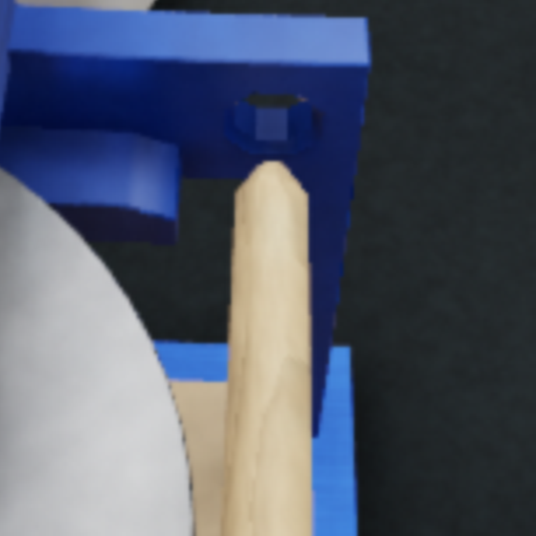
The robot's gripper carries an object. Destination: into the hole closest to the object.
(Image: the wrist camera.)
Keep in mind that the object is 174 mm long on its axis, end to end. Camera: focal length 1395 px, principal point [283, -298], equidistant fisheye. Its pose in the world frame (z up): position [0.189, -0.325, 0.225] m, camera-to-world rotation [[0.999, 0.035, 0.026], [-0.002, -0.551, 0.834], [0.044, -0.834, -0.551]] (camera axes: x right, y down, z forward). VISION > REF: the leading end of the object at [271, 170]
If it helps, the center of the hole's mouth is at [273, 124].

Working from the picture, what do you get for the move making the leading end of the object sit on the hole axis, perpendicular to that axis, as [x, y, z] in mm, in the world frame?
[0.2, 0.0, -1.7]
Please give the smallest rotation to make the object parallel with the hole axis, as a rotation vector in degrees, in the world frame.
[12, 0, 1]
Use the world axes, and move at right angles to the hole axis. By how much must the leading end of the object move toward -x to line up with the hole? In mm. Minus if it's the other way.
0
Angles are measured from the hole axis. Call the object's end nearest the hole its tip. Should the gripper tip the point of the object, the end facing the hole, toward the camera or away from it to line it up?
Toward the camera
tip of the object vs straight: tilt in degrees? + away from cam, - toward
+12.4°
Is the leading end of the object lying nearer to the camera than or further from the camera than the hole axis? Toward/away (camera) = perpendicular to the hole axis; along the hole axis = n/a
nearer
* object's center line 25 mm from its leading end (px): [269, 327]
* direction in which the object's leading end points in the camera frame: [0.00, -0.37, 0.93]
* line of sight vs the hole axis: 51.4°
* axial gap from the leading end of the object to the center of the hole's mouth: 8 mm
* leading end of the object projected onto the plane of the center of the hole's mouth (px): [272, 115]
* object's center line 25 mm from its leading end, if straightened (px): [270, 356]
